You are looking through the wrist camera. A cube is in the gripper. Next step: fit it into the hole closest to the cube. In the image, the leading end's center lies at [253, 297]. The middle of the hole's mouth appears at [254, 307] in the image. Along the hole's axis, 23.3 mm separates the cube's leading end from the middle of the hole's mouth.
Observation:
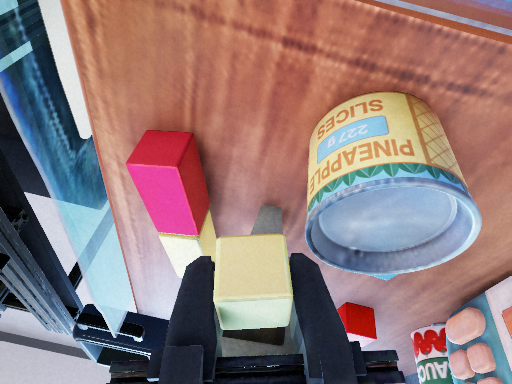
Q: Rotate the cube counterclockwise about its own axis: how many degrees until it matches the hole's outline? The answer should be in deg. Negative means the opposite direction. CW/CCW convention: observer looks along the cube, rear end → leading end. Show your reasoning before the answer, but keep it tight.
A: Across its leading end, its midline runs from [221, 298] to [285, 295]
Matched to the hole, that would run from [222, 292] to [285, 301]
So it's rolled about 12° counterclockwise
Answer: -12
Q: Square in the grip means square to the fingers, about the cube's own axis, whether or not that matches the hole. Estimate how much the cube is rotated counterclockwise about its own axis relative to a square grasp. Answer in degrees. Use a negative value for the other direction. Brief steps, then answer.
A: Across its leading end, its midline runs from [221, 298] to [285, 295]
Square in the fingers, that would run from [222, 298] to [285, 295]
So it's rolled about 1° counterclockwise
Answer: 1
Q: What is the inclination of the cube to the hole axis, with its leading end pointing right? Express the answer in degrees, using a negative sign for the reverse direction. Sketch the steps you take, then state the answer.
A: Leading end at [253, 297]
20 mm back along its center line: [252, 275]
If it were straight, that would be at [251, 276]
The difference has a component of 0.9 px right
At about 2.41 px/mm, that's 0.9 / 2.41 = 0.4 mm
Its rear end leans asin(0.4 / 20) = 1° that way, so its leading end points left
Answer: -1
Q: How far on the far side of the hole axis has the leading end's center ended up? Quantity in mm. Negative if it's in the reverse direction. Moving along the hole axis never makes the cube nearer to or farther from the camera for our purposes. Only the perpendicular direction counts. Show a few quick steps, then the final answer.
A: Leading end at [253, 297], hole at [254, 307]
Gap along the axis ≈ 23.3 mm
Pushed straight in, it lands at [255, 316]
Its miss has a component of 8.7 px towards the camera
Scale that way ≈ 1.91 px/mm
Offset = 8.7 / 1.91 = 4.6 mm
Answer: -4.6
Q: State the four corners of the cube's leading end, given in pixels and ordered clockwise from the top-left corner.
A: [222, 270], [281, 267], [289, 327], [220, 331]
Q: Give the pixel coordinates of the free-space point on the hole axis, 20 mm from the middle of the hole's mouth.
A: [252, 290]
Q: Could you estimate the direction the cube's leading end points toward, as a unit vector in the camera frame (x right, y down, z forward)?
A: [0.02, 0.69, 0.72]
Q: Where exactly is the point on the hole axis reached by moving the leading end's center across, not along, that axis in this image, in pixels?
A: [252, 287]
